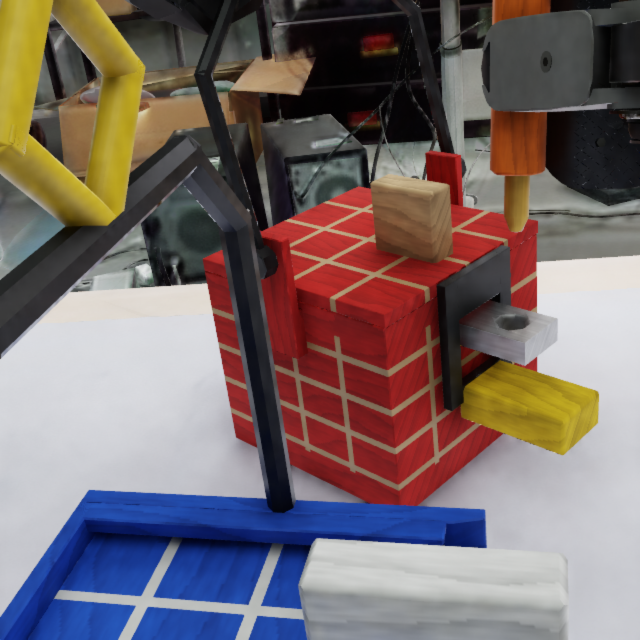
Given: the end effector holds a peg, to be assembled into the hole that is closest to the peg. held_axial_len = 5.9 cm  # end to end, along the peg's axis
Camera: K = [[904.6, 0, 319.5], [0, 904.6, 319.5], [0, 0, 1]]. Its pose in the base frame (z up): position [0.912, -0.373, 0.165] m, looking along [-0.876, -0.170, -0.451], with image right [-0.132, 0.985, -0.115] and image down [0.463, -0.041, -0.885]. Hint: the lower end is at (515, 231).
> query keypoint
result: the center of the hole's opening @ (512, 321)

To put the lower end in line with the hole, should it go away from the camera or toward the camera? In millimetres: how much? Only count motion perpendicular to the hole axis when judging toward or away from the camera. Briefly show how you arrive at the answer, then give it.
Lower end at (515, 231), hole at (512, 321)
Gap along the axis ≈ 22.6 mm
Pushed straight in, it lands at (517, 308)
Its miss has a component of 13.3 px away from the camera
Scale that way ≈ 1.71 px/mm
Offset = 13.3 / 1.71 = 7.8 mm
Answer: Toward, 7.8 mm

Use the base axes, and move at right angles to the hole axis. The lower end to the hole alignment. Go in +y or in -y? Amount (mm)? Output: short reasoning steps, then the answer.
Move right ≈ -1.4 mm, along [0.05, 1.00, 0.00]
Move away from the camera ≈ -7.8 mm, along [-1.00, 0.05, 0.00]
y: -1.4 × 1.0 + -7.8 × 0.05 = -1.8 mm
Answer: -y, 1.8 mm

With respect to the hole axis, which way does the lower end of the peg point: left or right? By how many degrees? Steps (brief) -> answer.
Lower end at (515, 231)
50 mm back along its center line: (520, 30)
If it were straight, that would be at (512, 34)
The difference has a component of 8.8 px right
At about 4.25 px/mm, that's 8.8 / 4.25 = 2.1 mm
Its top leans asin(2.1 / 50) = 2° that way, so its lower end points left
Answer: Left, 2 deg

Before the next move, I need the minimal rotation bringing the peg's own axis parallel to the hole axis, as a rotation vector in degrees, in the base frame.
[3, 13, 0]

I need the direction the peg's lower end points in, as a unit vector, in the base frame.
[0.22, -0.05, -0.97]

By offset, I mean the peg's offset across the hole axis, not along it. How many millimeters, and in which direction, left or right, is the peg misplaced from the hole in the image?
1.4 mm, right

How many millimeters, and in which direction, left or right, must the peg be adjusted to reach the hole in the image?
1.4 mm, left

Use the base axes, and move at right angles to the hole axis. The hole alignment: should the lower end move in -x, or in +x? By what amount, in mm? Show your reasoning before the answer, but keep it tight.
Move right ≈ -1.4 mm, along [0.05, 1.00, 0.00]
Move away from the camera ≈ -7.8 mm, along [-1.00, 0.05, 0.00]
x: -1.4 × 0.05 + -7.8 × -1.0 = 7.7 mm
Answer: +x, 7.7 mm

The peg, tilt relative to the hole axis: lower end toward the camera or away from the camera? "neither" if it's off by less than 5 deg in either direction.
Toward

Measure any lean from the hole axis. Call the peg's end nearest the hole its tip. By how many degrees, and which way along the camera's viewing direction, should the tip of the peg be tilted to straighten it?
13° away from the camera
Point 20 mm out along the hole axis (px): (510, 252)
